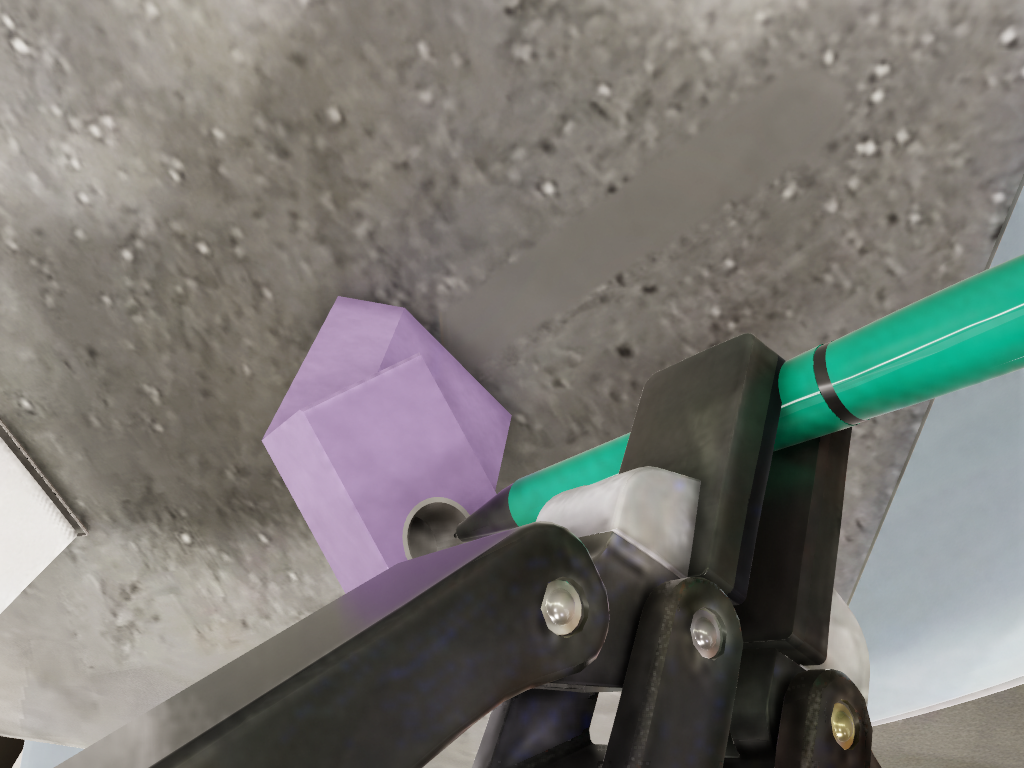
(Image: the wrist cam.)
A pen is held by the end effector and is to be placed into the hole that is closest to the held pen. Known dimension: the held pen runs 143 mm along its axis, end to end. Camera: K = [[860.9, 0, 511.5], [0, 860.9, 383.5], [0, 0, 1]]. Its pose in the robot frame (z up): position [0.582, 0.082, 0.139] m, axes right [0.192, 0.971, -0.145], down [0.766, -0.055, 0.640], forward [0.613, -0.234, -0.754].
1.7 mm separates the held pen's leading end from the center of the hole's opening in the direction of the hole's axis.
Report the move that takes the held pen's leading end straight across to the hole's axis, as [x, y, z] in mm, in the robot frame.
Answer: [-1.2, -1.9, 1.6]

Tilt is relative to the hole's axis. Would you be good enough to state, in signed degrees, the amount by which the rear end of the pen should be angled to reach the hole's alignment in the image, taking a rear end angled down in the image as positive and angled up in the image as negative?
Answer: +4°

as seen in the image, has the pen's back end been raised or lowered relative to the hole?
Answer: it's been raised.

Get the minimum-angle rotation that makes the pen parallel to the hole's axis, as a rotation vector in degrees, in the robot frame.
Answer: [8, 5, 4]

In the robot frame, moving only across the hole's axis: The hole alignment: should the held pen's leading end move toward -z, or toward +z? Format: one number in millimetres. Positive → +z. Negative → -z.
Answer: +2

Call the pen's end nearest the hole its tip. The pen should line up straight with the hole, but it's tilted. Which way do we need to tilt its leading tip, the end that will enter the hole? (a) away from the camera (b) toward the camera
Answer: a

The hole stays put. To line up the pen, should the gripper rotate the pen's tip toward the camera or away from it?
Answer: Rotate the tip 10° away from the camera.

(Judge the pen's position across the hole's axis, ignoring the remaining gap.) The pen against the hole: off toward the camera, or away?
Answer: away

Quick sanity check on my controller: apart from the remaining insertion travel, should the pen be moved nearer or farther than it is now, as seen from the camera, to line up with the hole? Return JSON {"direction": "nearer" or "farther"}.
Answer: {"direction": "nearer"}

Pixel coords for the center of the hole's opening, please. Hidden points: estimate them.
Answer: (440, 538)

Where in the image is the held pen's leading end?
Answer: (455, 535)

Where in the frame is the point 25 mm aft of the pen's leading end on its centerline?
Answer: (534, 504)

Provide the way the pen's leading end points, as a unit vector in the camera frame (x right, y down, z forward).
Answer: [-0.62, 0.35, 0.70]

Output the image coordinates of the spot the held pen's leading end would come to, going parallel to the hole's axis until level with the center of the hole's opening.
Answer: (452, 536)

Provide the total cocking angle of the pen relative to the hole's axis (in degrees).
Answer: 11
